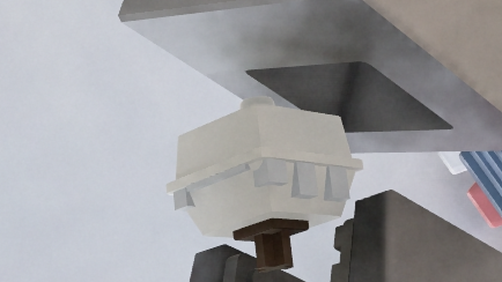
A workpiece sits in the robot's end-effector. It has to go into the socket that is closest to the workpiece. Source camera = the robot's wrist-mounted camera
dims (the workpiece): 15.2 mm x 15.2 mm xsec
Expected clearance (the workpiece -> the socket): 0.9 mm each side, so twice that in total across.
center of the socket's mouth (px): (349, 100)
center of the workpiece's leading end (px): (256, 100)
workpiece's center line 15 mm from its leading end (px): (272, 237)
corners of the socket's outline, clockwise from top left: (241, 70), (365, 60), (456, 129), (336, 133)
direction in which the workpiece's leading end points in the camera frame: [-0.14, -0.93, 0.33]
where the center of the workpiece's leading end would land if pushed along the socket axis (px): (261, 81)
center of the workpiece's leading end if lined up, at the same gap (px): (344, 118)

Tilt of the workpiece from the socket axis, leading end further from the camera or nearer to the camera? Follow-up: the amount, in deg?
nearer, 1°

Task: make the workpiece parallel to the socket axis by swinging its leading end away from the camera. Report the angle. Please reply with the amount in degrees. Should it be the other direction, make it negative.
1

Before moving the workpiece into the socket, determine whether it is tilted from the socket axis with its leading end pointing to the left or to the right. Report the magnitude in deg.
left, 22°

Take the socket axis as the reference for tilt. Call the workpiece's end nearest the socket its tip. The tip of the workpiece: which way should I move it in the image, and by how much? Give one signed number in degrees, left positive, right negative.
-22°

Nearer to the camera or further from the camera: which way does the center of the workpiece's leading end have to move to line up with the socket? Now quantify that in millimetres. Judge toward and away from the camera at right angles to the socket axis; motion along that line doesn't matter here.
nearer, 2 mm

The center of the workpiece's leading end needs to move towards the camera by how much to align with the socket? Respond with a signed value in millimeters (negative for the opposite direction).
2

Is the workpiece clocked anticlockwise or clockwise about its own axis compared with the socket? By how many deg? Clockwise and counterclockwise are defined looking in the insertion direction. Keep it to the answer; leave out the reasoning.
anticlockwise, 6°

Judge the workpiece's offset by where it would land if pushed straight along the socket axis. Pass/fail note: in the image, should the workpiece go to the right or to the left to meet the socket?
To the right
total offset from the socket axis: 10 mm
